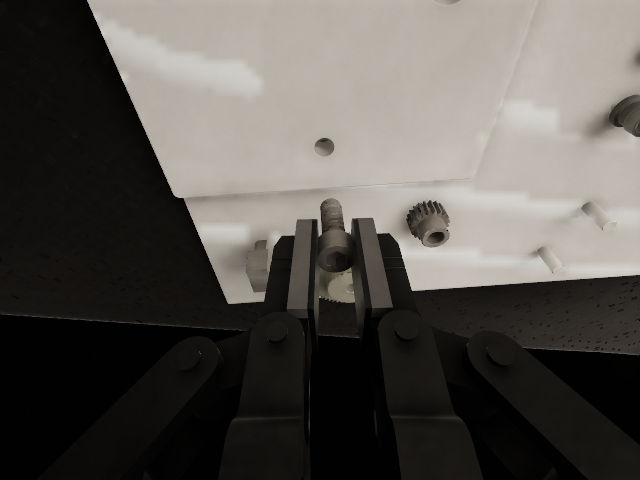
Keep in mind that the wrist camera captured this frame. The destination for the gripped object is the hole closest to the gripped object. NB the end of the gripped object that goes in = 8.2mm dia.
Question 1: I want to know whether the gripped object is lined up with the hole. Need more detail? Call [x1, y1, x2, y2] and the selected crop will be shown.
[230, 120, 430, 320]
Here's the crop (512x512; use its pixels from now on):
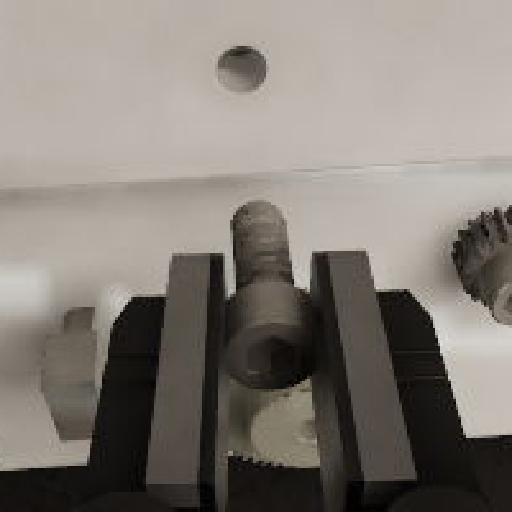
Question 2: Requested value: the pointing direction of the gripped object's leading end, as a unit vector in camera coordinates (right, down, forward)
[-0.04, -0.69, 0.73]
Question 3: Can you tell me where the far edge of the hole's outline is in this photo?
(244, 93)
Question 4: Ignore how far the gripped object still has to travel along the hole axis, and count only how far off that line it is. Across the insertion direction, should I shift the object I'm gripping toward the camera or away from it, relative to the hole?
I should shift it toward the camera.
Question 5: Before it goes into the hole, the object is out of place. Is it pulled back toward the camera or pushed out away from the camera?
Pushed out
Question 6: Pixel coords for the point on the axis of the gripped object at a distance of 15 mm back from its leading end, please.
(265, 288)
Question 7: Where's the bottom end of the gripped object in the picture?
(258, 222)
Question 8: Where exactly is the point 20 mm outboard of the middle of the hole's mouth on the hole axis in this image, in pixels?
(249, 132)
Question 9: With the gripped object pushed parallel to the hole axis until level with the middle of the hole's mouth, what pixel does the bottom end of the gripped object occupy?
(242, 104)
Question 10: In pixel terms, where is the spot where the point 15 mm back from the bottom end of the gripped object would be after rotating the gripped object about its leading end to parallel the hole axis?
(267, 290)
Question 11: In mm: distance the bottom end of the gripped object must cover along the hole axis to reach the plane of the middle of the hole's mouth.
34 mm
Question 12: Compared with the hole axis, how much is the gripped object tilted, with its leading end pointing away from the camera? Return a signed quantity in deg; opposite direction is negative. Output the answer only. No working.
1
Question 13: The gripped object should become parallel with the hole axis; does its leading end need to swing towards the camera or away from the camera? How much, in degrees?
1 deg towards
